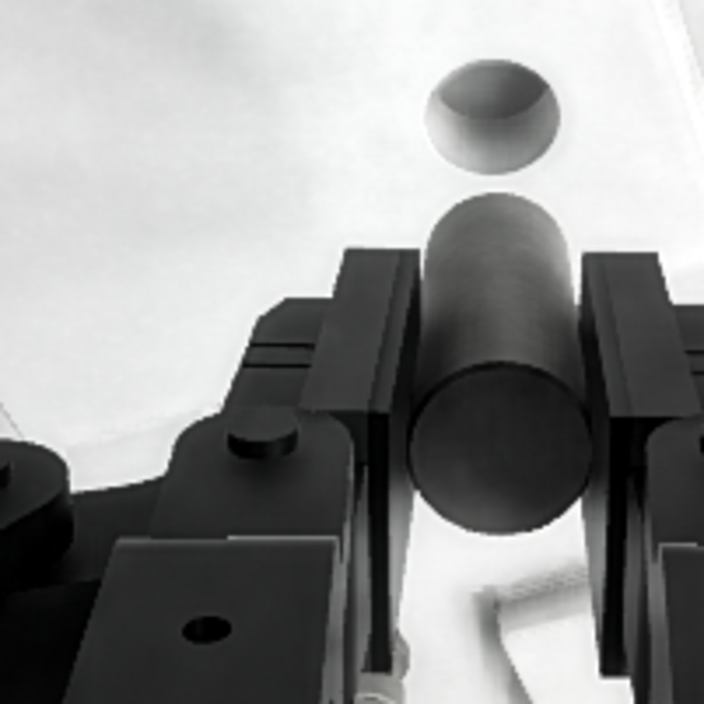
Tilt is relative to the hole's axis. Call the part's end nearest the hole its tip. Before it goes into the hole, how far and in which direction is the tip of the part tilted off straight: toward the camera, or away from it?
17° away from the camera

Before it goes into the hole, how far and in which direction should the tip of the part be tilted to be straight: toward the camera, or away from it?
17° toward the camera

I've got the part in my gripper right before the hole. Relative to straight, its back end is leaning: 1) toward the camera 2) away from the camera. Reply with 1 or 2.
1
